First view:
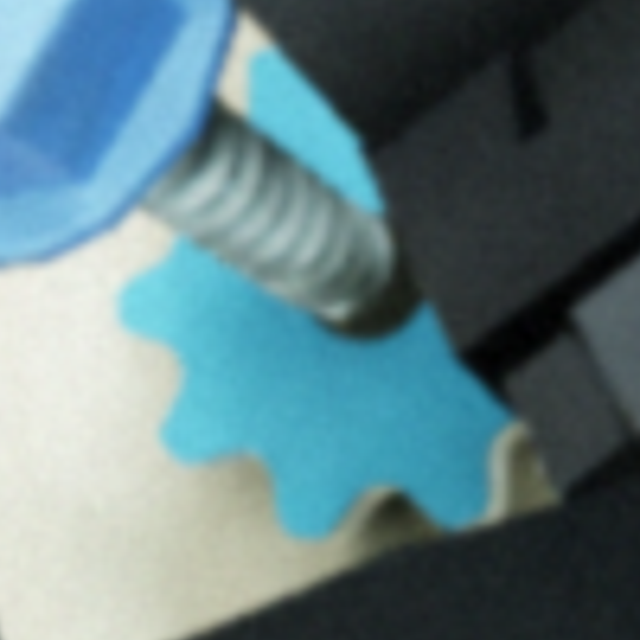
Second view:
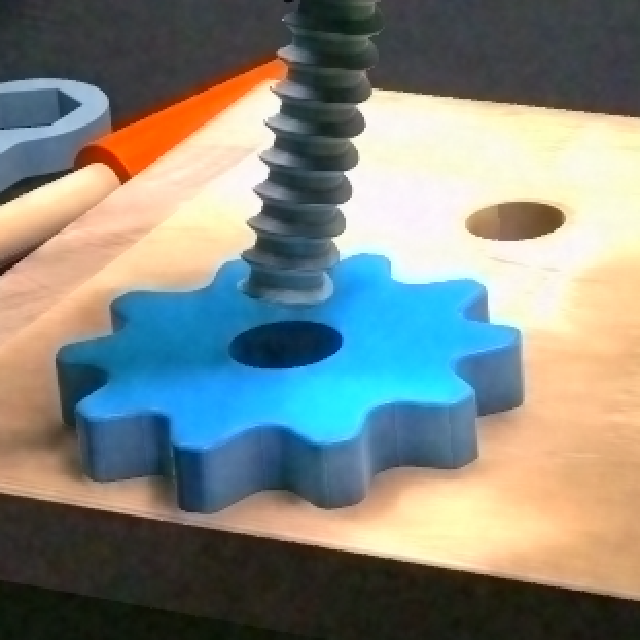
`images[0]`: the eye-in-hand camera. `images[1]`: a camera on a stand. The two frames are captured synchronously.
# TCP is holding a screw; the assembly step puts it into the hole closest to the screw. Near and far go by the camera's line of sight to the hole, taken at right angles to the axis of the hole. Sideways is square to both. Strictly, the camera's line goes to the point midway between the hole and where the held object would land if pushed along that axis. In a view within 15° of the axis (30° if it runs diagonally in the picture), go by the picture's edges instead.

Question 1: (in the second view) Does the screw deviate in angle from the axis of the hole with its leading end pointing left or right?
left
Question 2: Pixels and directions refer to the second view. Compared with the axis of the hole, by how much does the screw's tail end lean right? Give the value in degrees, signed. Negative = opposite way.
+15
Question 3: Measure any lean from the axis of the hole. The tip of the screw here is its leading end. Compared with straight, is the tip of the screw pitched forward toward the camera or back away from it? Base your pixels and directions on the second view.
The tip is pitched forward toward the camera.
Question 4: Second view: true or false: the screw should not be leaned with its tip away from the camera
false
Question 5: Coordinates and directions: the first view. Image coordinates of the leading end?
(347, 265)
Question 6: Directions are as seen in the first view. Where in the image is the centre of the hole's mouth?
(365, 275)
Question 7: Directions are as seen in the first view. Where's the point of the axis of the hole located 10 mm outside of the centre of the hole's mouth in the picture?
(334, 259)
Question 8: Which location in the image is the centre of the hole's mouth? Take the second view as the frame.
(285, 344)
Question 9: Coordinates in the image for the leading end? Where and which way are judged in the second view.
(281, 299)
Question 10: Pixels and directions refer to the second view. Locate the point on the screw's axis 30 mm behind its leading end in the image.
(328, 50)
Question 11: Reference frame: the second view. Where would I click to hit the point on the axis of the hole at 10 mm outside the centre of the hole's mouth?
(277, 265)
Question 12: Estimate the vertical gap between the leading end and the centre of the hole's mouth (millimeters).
5.7 mm
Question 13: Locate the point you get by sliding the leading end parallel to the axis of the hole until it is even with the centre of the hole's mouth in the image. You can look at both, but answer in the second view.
(286, 344)
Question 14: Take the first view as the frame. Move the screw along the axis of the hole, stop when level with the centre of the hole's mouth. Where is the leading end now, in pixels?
(364, 274)
